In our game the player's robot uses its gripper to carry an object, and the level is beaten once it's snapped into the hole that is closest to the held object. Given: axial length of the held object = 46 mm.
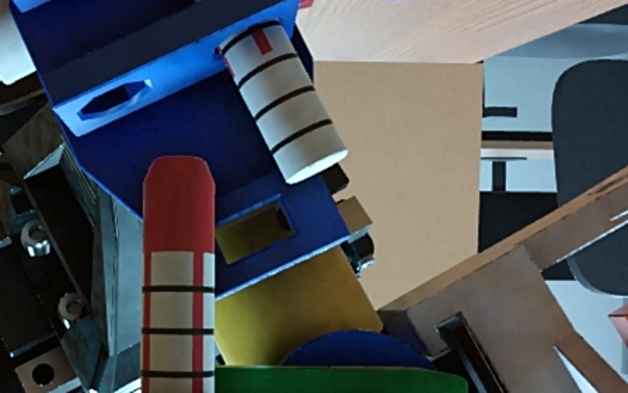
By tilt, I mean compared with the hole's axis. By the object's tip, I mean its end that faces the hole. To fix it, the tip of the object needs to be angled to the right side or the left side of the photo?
It needs to be angled to the left side.
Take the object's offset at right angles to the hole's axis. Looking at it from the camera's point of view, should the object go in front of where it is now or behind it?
behind
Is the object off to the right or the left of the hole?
It's off to the right.
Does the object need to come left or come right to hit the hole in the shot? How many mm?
Left, 4.2 mm
